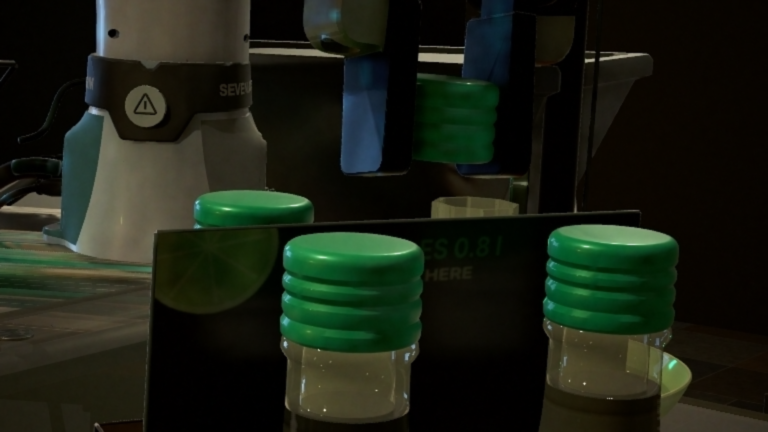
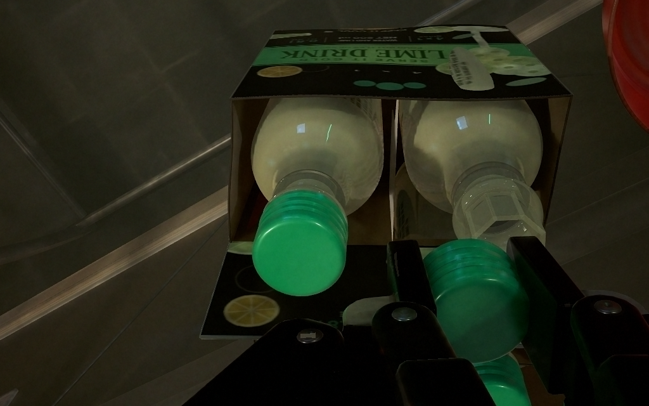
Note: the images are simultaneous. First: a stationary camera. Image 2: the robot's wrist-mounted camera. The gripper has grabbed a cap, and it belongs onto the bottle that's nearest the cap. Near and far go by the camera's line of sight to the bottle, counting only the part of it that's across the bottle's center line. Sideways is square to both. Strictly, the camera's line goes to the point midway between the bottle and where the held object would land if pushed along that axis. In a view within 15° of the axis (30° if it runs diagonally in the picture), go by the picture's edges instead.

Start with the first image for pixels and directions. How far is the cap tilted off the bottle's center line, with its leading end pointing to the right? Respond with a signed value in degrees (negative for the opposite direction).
-3

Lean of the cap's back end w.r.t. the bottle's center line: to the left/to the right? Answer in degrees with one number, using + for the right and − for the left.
3

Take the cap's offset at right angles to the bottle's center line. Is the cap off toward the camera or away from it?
toward

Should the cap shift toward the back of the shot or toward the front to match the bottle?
Toward the back

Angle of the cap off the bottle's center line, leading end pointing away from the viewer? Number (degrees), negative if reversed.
-1
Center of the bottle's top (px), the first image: (475, 203)
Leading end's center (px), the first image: (435, 156)
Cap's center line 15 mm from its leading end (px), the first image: (442, 89)
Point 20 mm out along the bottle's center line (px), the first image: (480, 116)
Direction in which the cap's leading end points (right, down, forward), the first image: [-0.10, 0.98, 0.15]
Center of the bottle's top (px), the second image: (508, 247)
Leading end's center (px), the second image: (463, 280)
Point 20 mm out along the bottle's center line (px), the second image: (524, 289)
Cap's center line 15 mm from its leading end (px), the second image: (475, 316)
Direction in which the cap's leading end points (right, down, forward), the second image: [0.01, -0.45, 0.89]
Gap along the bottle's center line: 1.1 cm
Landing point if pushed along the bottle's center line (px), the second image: (458, 257)
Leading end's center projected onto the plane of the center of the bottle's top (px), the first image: (432, 206)
